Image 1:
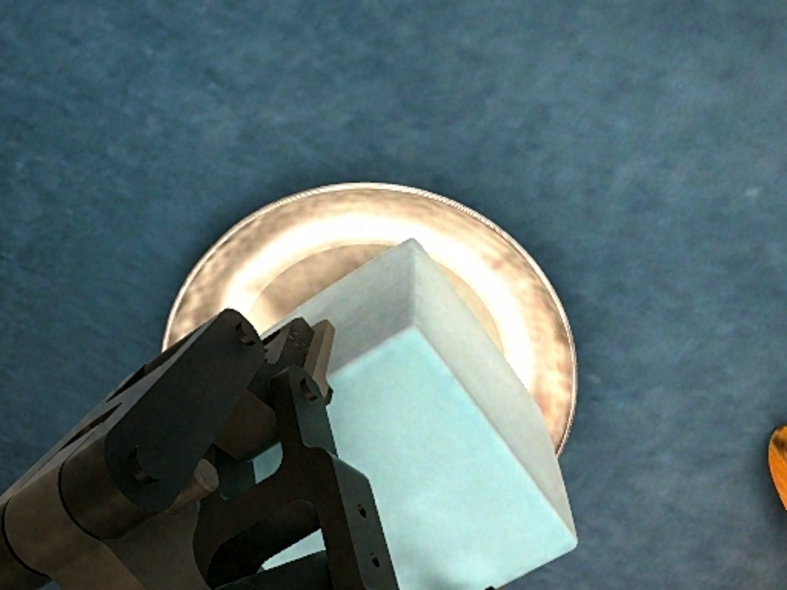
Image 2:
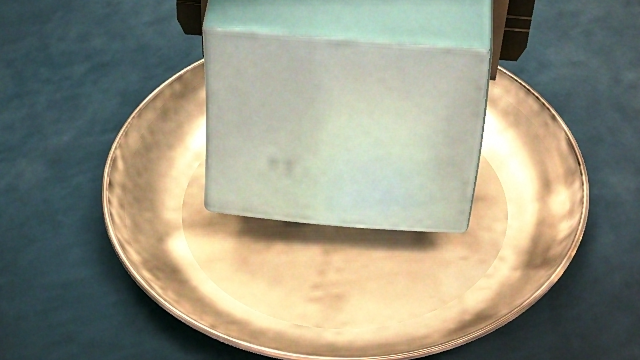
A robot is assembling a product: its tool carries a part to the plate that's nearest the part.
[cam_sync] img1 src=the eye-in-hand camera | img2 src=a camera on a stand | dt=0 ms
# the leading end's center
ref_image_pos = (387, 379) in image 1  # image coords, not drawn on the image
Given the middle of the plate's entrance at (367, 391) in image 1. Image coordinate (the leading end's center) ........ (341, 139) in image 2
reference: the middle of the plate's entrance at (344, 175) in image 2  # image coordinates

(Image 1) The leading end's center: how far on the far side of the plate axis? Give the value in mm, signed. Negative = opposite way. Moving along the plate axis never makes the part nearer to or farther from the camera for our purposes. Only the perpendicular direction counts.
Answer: -7
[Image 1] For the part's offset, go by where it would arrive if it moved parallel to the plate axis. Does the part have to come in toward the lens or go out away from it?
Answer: out
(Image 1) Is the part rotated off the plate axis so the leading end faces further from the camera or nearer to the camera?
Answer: Nearer
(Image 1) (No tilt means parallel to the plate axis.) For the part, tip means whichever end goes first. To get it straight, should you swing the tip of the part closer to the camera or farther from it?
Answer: farther
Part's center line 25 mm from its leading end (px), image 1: (383, 419)
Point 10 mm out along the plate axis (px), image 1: (365, 405)
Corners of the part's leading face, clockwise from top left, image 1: (233, 348), (413, 229), (540, 409), (365, 508)
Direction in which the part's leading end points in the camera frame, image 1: [0.04, -0.35, 0.94]
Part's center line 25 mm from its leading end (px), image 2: (344, 74)
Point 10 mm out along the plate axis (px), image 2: (344, 149)
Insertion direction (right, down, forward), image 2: [0.01, 0.73, 0.68]
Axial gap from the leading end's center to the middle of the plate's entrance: 5 mm
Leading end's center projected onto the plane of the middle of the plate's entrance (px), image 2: (341, 152)
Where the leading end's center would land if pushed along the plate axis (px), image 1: (388, 373)
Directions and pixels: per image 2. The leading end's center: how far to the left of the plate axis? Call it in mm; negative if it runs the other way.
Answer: +1
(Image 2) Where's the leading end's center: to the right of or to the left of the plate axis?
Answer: Left
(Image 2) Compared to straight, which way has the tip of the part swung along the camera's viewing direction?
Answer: Away from the camera
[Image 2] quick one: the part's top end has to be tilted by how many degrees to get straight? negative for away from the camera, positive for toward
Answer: -3°
